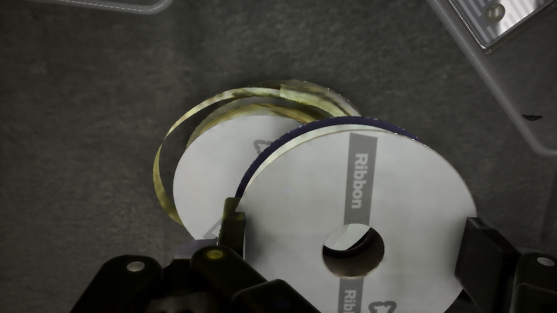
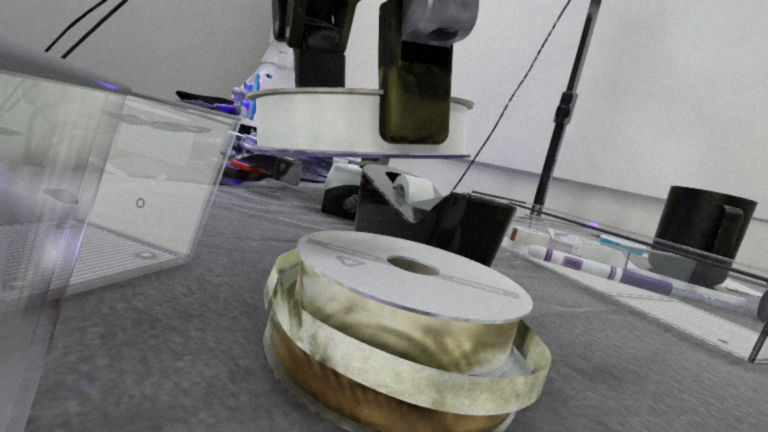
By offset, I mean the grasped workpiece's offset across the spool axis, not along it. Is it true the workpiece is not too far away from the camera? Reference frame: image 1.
Yes
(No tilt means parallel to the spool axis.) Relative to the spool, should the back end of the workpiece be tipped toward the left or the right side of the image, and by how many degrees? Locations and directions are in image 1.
Toward the left side, 4 degrees
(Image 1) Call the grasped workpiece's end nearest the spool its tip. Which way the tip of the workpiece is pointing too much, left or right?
It points too much to the left.
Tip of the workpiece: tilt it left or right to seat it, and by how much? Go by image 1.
Right by 4°
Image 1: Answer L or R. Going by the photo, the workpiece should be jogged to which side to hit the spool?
L
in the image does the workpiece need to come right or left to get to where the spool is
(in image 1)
left
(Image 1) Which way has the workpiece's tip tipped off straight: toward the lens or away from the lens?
Away from the lens, by 11°.
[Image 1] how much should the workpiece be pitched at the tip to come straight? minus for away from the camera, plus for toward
+11°
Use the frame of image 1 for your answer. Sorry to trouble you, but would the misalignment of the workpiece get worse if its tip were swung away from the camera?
Yes
